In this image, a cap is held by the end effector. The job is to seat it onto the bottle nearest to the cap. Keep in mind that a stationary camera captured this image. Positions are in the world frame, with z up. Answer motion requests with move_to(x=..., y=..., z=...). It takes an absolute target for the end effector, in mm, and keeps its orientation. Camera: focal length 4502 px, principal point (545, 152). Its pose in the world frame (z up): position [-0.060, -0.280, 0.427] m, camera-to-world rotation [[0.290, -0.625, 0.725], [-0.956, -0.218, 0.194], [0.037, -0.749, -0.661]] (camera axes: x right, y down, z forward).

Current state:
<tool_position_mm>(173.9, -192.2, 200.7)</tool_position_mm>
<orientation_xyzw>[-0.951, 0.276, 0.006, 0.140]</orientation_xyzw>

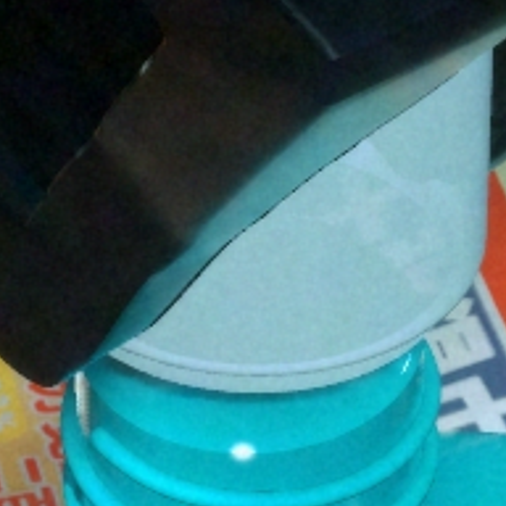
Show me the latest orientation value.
[-0.951, 0.276, 0.006, 0.140]

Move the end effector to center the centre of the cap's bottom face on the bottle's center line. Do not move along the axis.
move_to(x=171.4, y=-192.8, z=200.7)

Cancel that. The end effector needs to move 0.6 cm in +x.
move_to(x=179.9, y=-192.2, z=200.7)
